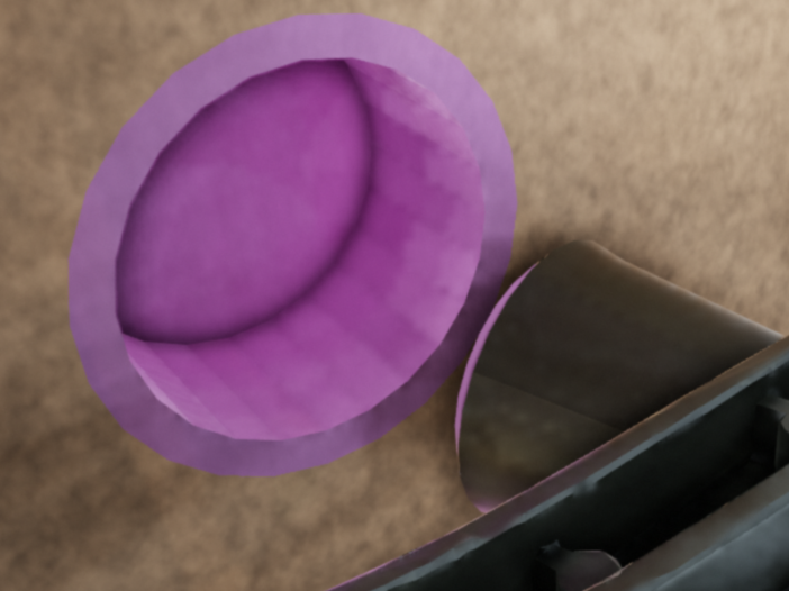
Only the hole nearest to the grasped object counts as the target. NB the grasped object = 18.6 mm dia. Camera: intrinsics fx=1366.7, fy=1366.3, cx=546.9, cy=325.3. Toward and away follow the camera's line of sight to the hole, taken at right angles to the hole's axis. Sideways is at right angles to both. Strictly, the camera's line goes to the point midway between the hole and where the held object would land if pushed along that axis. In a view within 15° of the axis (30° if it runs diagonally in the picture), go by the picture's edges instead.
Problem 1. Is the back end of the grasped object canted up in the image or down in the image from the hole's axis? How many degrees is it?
13 deg up

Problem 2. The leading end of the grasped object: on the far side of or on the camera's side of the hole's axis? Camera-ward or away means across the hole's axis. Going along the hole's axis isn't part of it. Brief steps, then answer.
Leading end at [517, 367], hole at [314, 258]
Gap along the axis ≈ 3.9 mm
Pushed straight in, it lands at [484, 343]
Its miss has a component of 185.3 px away from the camera
Scale that way ≈ 12.24 px/mm
Offset = 185.3 / 12.24 = 15.1 mm
Final answer: Far side

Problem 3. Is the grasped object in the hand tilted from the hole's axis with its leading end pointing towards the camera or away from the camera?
Towards

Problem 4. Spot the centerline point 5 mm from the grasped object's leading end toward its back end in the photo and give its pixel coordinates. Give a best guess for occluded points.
[583, 394]

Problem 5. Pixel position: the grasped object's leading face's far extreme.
[559, 410]

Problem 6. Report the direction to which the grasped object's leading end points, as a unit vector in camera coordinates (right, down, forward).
[-0.84, -0.32, 0.44]
